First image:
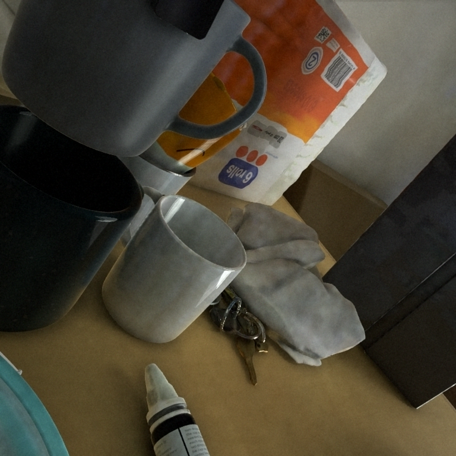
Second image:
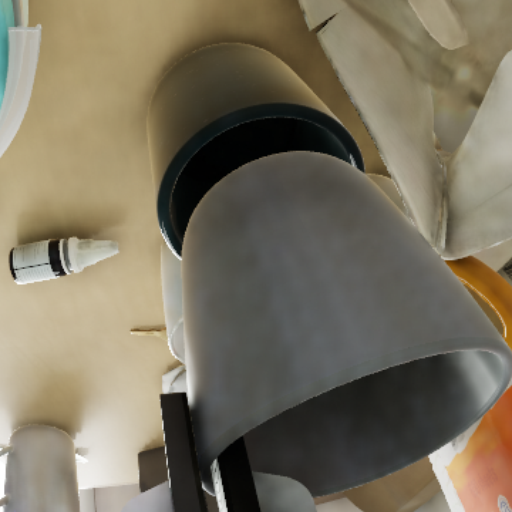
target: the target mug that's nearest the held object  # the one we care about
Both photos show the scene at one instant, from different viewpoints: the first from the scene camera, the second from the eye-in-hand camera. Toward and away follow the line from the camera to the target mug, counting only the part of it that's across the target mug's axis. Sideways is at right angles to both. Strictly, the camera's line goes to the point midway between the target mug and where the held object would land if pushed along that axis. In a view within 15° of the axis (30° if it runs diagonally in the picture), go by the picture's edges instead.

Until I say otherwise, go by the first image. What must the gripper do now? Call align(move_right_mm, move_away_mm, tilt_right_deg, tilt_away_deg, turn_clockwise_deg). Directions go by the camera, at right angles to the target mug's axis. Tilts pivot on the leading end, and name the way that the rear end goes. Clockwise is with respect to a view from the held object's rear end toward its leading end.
align(6.5, 4.4, 0, 1, 0)

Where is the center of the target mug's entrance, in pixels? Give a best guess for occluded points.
[67, 157]

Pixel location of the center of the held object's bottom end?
[79, 109]

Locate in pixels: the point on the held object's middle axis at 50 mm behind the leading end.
[130, 20]

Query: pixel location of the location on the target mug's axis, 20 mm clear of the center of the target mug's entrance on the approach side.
[84, 128]

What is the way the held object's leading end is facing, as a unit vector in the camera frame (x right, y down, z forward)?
[-0.60, 0.71, 0.38]

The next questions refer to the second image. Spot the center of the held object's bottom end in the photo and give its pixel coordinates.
[284, 237]

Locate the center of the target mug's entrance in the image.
[267, 206]

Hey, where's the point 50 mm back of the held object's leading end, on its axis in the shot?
[327, 345]

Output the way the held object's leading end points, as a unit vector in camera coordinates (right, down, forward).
[-0.18, -0.65, 0.74]

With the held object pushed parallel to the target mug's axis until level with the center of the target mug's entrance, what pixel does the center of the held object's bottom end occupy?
[264, 192]

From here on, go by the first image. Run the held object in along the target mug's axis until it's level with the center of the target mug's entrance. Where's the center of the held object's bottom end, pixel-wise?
[54, 154]
